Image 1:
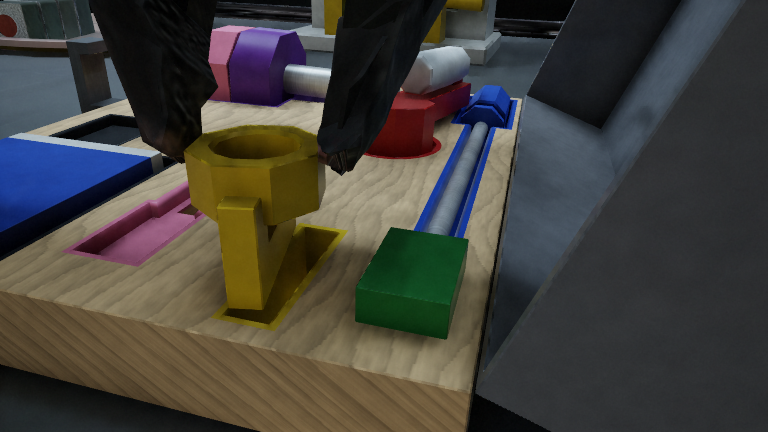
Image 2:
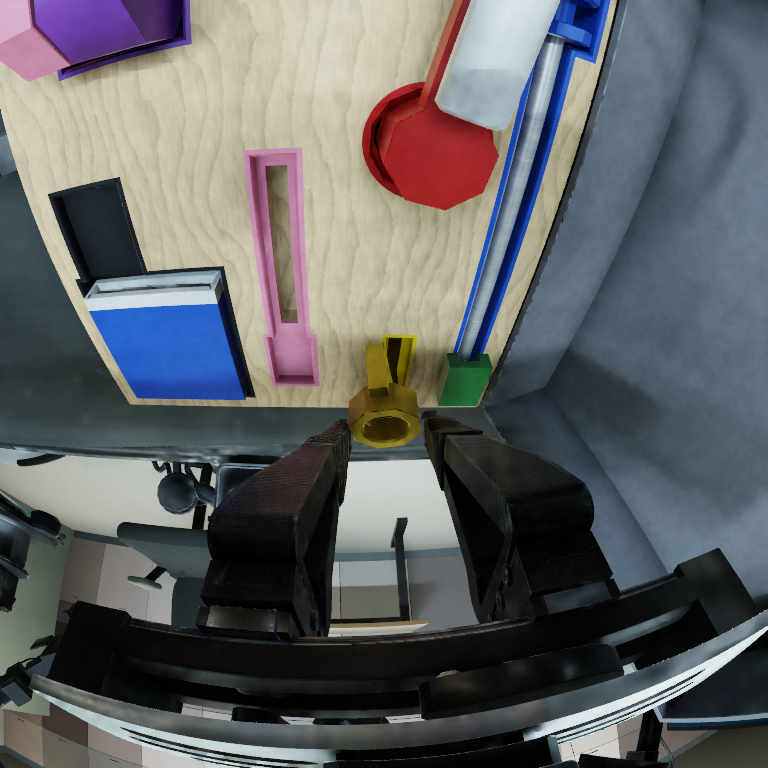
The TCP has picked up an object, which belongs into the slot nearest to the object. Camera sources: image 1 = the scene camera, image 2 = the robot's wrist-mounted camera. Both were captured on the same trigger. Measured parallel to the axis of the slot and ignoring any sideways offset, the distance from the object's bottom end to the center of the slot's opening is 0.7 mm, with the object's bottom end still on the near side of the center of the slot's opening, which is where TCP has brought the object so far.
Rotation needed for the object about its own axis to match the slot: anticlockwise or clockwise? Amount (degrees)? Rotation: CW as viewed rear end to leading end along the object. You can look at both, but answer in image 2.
Clockwise, 14 degrees
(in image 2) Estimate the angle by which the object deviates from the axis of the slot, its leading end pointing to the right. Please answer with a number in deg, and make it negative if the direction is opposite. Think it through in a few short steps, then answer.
Leading end at (382, 373)
20 mm back along its center line: (384, 412)
If it were straight, that would be at (385, 412)
The difference has a component of 0.3 px to the left
At about 2.6 px/mm, that's 0.3 / 2.6 = 0.1 mm
Its rear end leans asin(0.1 / 20) = 0° that way
So: 0
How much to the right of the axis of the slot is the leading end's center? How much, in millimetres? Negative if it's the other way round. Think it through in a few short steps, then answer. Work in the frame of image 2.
Leading end at (382, 373), slot at (394, 371)
Gap along the axis ≈ 0.7 mm
Pushed straight in, it lands at (382, 372)
Its miss has a component of 12.7 px to the left
Scale that way ≈ 2.4 px/mm
Offset = 12.7 / 2.4 = 5.3 mm
So: -5.3
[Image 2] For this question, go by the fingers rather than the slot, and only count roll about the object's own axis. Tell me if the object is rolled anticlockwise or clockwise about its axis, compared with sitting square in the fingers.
Anticlockwise
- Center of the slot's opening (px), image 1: (289, 268)
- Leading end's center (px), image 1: (266, 262)
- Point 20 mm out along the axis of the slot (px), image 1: (284, 185)
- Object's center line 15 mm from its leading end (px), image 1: (261, 201)
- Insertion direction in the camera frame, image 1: [-0.03, 0.90, 0.44]
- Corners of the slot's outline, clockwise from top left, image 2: (387, 338), (412, 338), (400, 399), (380, 399)
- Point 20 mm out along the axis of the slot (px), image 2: (398, 410)
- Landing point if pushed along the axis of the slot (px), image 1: (266, 264)
